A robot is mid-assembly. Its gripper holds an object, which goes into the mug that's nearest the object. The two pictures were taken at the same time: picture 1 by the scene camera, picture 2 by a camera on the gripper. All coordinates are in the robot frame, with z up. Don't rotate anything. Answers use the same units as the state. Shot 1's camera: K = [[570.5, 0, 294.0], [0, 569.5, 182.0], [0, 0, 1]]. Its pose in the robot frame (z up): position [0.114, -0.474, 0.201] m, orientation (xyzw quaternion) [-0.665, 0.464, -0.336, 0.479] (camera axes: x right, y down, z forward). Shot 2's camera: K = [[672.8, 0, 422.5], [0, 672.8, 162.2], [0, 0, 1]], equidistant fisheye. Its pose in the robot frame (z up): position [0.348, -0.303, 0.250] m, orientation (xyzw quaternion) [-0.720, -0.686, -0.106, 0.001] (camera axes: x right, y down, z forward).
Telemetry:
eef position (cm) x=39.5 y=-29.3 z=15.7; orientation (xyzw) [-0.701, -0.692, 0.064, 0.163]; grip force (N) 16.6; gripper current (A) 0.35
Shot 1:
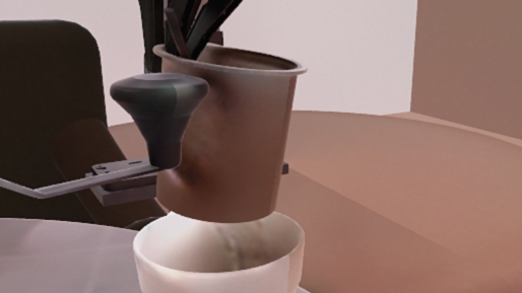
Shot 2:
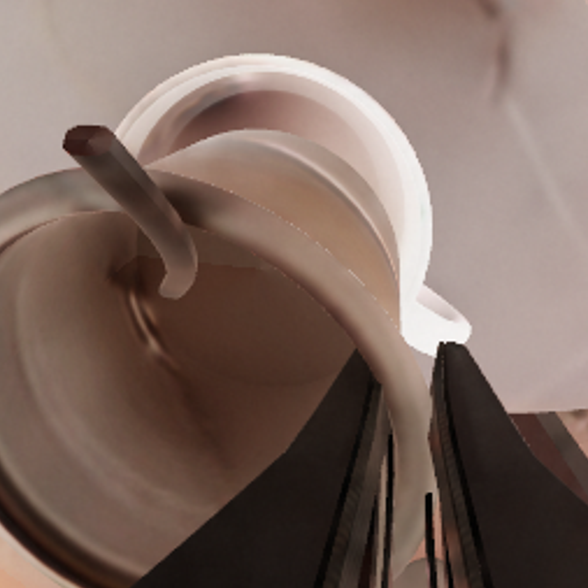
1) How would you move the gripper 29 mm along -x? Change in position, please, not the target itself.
x=-2.9 y=0.0 z=0.0

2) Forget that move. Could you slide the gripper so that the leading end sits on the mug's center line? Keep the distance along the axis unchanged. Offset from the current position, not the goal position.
x=-0.3 y=-0.3 z=0.0
